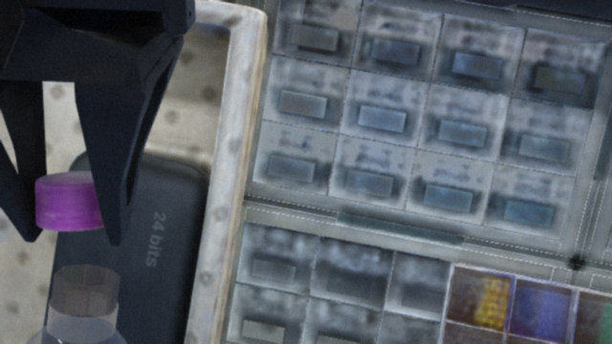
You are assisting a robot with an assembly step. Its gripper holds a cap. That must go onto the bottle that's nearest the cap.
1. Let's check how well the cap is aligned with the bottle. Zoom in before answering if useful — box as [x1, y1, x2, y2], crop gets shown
[0, 130, 170, 300]
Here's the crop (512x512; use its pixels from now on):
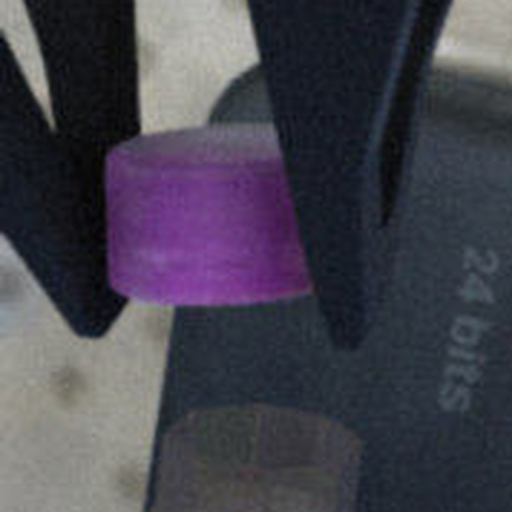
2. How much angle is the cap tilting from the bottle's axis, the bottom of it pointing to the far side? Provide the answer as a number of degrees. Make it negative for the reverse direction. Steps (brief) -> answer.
If it were straight, the cap would be seen about 73° from end-on
It's seen about 76° from end-on
Its rear end leans 76 - 73 = 3° to the far side, so its bottom points to the near side
Answer: -3
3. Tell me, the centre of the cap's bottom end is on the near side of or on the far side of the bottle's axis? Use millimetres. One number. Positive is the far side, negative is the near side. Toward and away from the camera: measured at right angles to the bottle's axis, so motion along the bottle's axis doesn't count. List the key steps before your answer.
Bottom at (236, 275), bottle at (264, 437)
Gap along the axis ≈ 21.8 mm
Pushed straight on, it lands at (217, 437)
Its miss has a component of 3.7 px to the near side
Scale that way ≈ 2.85 px/mm
Offset = 3.7 / 2.85 = 1.3 mm
Answer: -1.3
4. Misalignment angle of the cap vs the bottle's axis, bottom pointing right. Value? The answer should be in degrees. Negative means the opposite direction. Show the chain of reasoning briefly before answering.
Bottom at (236, 275)
10 mm back along its center line: (232, 197)
If it were straight, that would be at (245, 198)
The difference has a component of 13.4 px left
At about 8.36 px/mm, that's 13.4 / 8.36 = 1.6 mm
Its rear end leans asin(1.6 / 10) = 9° that way, so its bottom points right
Answer: 9
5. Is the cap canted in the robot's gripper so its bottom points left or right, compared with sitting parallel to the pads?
right
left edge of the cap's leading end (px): (109, 282)
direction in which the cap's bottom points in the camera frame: [0.00, 0.98, 0.19]
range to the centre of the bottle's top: 29.7 cm
